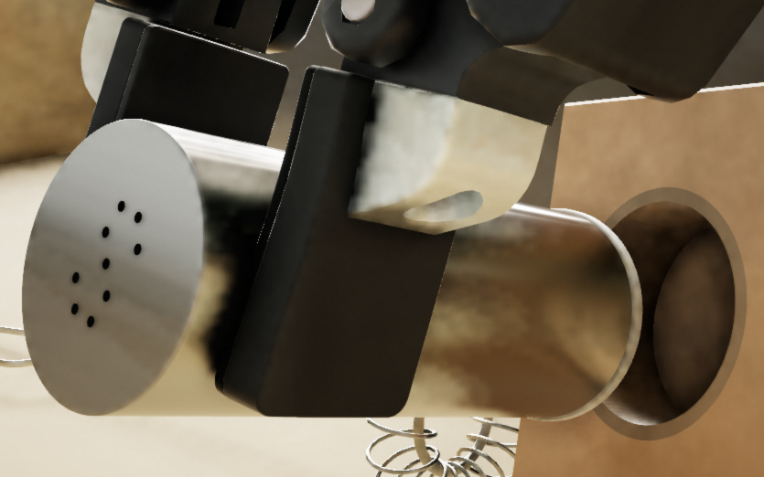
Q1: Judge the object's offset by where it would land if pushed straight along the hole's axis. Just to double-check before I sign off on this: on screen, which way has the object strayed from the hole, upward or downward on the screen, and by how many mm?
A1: Downward, 2.9 mm

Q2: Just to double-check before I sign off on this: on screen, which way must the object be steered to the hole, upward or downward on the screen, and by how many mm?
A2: Upward, 2.9 mm

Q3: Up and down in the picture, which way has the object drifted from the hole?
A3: Down

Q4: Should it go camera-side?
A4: Yes.

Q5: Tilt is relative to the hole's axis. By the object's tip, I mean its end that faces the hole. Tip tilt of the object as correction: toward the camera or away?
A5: As correction, the tip should be tilted 14.3° toward the camera.

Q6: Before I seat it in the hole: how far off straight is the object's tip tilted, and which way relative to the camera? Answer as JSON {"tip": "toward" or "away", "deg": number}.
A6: {"tip": "away", "deg": 14.3}

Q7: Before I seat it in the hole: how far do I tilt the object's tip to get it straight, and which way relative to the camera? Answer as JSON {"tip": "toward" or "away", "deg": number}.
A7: {"tip": "toward", "deg": 14.3}
